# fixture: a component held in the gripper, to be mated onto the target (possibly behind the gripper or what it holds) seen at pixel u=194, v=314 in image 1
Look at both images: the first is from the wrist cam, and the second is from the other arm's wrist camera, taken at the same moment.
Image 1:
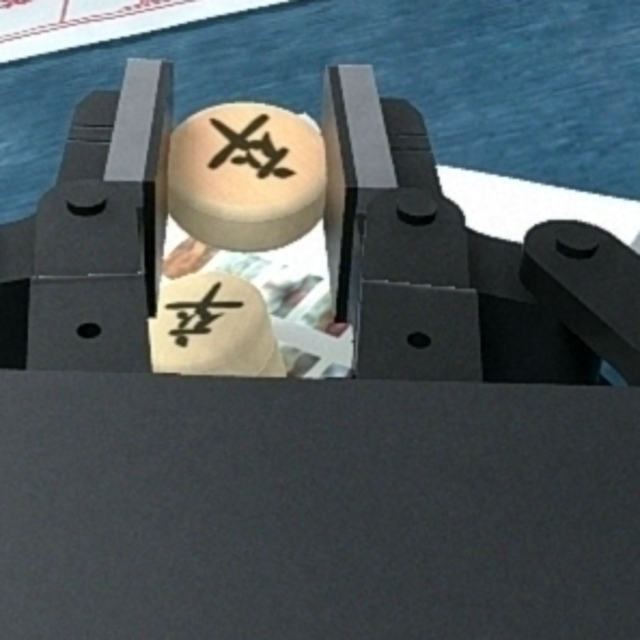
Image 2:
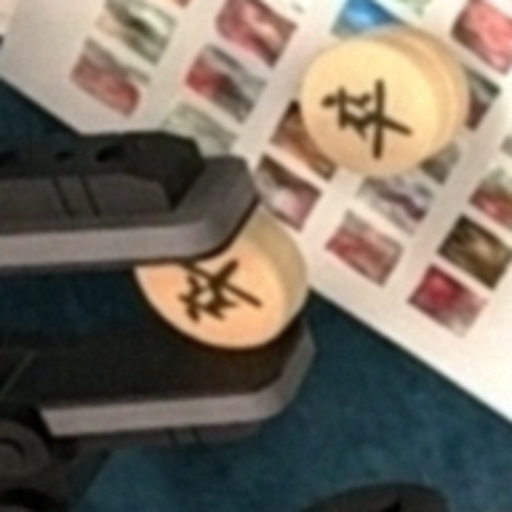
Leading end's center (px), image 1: x=245, y=198
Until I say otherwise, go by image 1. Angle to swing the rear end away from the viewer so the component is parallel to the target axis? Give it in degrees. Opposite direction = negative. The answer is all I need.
11
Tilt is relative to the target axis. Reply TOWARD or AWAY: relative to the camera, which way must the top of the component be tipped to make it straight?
AWAY
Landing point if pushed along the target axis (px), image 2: x=316, y=202
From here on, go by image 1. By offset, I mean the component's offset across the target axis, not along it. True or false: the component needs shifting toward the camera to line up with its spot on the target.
False
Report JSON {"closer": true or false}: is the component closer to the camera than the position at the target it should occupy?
{"closer": true}
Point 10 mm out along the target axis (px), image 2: x=345, y=123
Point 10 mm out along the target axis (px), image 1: x=180, y=271
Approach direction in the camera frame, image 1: [0.24, 0.81, 0.54]
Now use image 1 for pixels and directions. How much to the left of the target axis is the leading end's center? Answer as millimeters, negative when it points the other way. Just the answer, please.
-13.6
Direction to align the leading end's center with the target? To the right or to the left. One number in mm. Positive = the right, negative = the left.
-13.6
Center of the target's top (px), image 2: x=366, y=111
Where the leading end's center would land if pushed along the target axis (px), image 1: x=287, y=347
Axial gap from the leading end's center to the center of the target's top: 31.8 mm
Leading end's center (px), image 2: x=238, y=255
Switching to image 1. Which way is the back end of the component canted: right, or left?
It's canted right.
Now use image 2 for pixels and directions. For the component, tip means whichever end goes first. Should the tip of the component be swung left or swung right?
It should be swung left.
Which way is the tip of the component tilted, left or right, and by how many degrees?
Right, 7 degrees
